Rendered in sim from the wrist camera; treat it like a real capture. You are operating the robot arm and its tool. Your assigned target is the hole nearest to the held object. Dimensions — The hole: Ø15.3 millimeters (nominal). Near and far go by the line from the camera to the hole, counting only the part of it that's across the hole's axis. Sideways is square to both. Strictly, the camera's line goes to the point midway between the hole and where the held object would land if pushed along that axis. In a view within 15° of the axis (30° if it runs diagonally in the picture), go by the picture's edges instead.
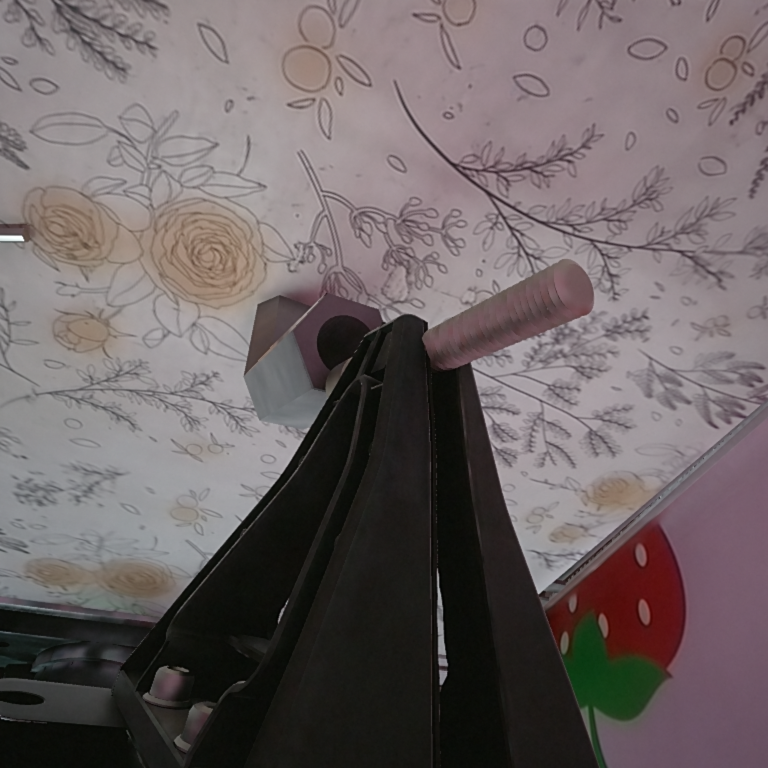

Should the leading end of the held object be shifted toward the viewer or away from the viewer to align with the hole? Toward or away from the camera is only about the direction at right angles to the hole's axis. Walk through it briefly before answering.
Leading end at (350, 391), hole at (347, 346)
Gap along the axis ≈ 1.1 mm
Pushed straight in, it lands at (348, 392)
Its miss has a component of 23.3 px toward the viewer
Scale that way ≈ 3.82 px/mm
Offset = 23.3 / 3.82 = 6.1 mm
=> away
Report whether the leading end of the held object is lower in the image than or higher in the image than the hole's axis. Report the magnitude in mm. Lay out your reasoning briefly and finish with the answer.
Leading end at (350, 391), hole at (347, 346)
Gap along the axis ≈ 1.1 mm
Pushed straight in, it lands at (348, 392)
Its miss has a component of 39.7 px toward the bottom of the picture
Scale that way ≈ 4.33 px/mm
Offset = 39.7 / 4.33 = 9.2 mm
=> 9.2 mm lower
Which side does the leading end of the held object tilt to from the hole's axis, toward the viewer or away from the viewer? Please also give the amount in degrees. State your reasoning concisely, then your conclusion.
Leading end at (350, 391)
50 mm back along its center line: (509, 317)
If it were straight, that would be at (487, 322)
The difference has a component of 23.6 px away from the viewer
At about 4.91 px/mm, that's 23.6 / 4.91 = 4.8 mm
Its back end leans asin(4.8 / 50) = 6° that way, so its leading end points toward the viewer
=> 6° toward
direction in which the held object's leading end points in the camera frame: [-0.54, 0.24, 0.81]
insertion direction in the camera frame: [-0.46, 0.22, 0.86]
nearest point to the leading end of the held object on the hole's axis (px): (349, 345)
